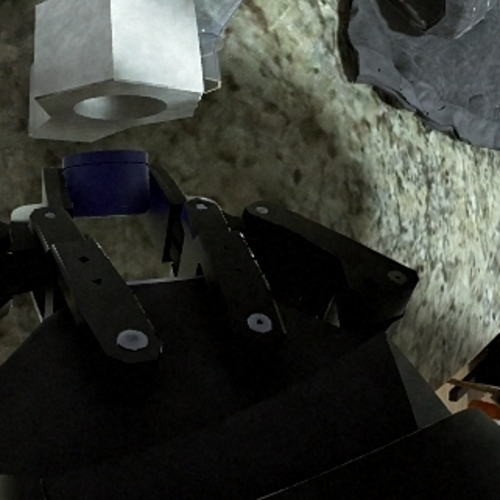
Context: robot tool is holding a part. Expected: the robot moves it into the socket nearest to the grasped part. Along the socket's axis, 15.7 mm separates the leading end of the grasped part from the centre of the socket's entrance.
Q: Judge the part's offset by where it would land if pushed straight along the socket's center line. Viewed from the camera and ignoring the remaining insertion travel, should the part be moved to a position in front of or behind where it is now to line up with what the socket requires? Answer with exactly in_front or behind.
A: in_front
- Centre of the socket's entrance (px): [120, 108]
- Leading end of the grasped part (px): [104, 157]
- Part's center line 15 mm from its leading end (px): [106, 197]
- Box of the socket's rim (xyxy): [73, 95, 167, 119]
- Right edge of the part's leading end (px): [147, 154]
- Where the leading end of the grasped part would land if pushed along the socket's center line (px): [104, 115]
